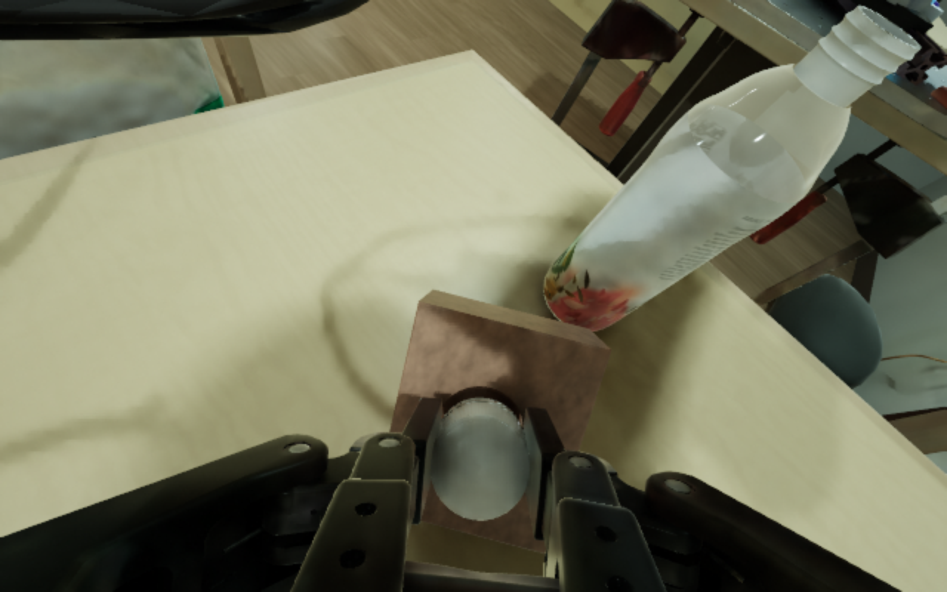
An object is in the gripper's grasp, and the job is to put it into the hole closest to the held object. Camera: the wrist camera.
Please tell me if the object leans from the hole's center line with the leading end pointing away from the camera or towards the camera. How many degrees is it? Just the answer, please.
away, 16.7 degrees
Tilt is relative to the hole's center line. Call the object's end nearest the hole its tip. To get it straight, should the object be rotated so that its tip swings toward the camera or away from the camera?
Toward the camera
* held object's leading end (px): (480, 444)
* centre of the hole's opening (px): (480, 426)
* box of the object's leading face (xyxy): [434, 397, 525, 492]
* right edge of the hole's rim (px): (522, 430)
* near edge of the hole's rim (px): (482, 386)
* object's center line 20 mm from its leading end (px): (479, 463)
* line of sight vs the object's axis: 15.3 degrees
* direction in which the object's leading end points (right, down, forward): [0.02, 0.13, 0.99]
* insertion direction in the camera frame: [0.06, -0.16, 0.99]
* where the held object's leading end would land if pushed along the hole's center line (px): (481, 426)
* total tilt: 16.7 degrees
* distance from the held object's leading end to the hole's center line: 0.5 mm
